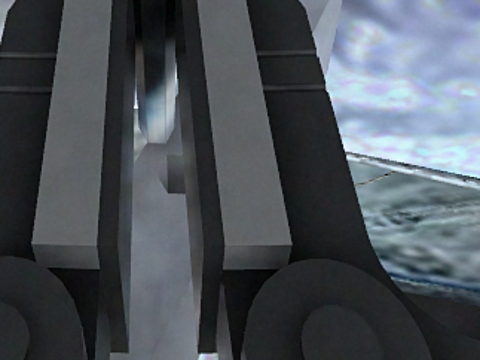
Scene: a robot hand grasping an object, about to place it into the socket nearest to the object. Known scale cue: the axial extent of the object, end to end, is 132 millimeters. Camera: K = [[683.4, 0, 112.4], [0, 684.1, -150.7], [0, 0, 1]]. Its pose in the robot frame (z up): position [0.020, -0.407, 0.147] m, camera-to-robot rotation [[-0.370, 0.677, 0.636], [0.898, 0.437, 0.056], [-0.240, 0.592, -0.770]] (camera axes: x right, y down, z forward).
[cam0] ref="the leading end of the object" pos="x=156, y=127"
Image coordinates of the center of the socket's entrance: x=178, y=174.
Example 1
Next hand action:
Swing the object's back end 10° away from the camera, pivoting on its leading end. Shift the object 3.5 mm right and 7.3 mm toward the camera. Then slide it straight in.

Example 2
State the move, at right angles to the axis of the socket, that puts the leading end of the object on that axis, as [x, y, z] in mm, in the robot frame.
[-2.2, 4.4, 6.4]

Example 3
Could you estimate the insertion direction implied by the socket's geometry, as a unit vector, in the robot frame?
[0.90, 0.44, 0.00]

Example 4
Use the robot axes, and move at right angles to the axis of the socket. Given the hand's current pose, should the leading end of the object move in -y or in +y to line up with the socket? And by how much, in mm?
+y, 4.4 mm

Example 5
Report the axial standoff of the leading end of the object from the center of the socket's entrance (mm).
1.4 mm

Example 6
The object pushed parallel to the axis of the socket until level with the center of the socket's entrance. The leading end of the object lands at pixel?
x=156, y=132

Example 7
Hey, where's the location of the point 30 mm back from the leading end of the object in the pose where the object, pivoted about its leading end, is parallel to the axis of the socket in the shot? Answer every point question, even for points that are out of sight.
x=151, y=11
